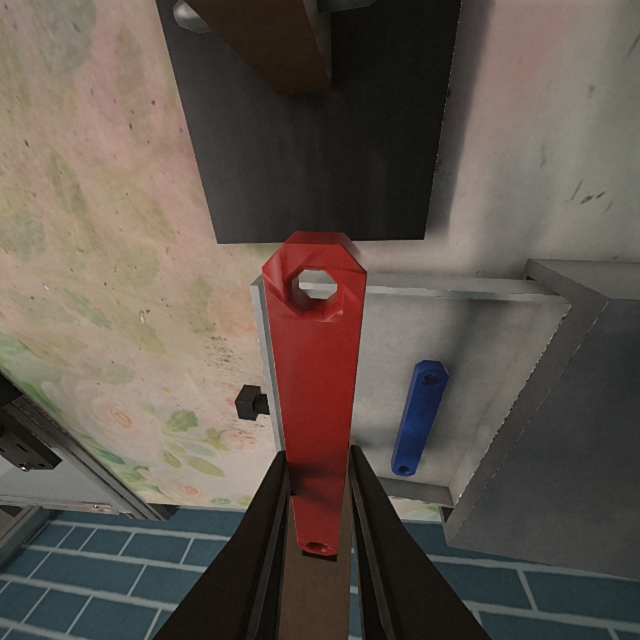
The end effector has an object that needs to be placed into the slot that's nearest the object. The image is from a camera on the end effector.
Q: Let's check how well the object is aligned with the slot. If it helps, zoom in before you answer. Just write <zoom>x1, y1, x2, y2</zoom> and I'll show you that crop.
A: <zoom>240, 430, 420, 610</zoom>
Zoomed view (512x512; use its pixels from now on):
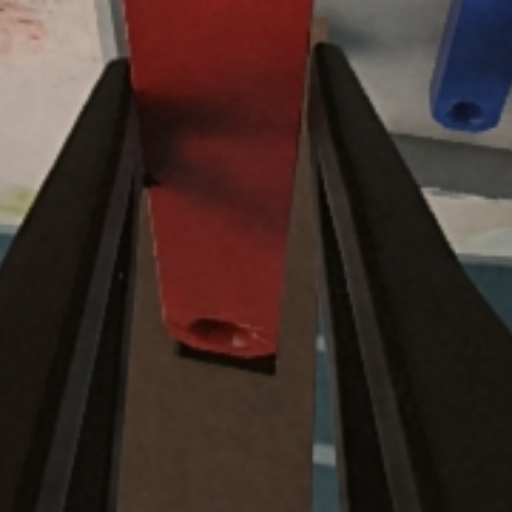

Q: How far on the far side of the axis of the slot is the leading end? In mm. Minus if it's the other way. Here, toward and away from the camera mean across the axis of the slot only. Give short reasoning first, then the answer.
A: Leading end at [223, 320], slot at [227, 333]
Gap along the axis ≈ 27.3 mm
Pushed straight in, it lands at [225, 373]
Its miss has a component of 40.8 px nearer to the camera
Scale that way ≈ 6.33 px/mm
Offset = 40.8 / 6.33 = 6.4 mm
Final answer: -6.4

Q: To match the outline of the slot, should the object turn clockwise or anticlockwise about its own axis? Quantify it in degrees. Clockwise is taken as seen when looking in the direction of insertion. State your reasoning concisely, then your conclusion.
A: Across its leading end, its midline runs from [189, 314] to [258, 327]
Matched to the slot, that would run from [189, 313] to [258, 327]
So it's rolled about 1° anticlockwise
Final answer: clockwise, 1°

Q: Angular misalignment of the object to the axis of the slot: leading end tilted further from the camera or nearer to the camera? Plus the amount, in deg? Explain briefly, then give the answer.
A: Leading end at [223, 320]
50 mm back along its center line: [222, 197]
If it were straight, that would be at [221, 187]
The difference has a component of 10.2 px nearer to the camera
At about 7.57 px/mm, that's 10.2 / 7.57 = 1.3 mm
Its tail end leans asin(1.3 / 50) = 1° that way, so its leading end points further from the camera
Final answer: further, 1°

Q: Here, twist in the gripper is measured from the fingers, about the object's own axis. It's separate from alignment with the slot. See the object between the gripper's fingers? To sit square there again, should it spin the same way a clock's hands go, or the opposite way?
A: It should spin the opposite way to a clock's hands, by 9°.

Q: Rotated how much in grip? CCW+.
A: -9°

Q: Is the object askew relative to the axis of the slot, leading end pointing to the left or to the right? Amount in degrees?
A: 0°
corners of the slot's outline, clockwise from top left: [183, 292], [280, 311], [275, 376], [172, 355]
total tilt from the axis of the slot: 2°
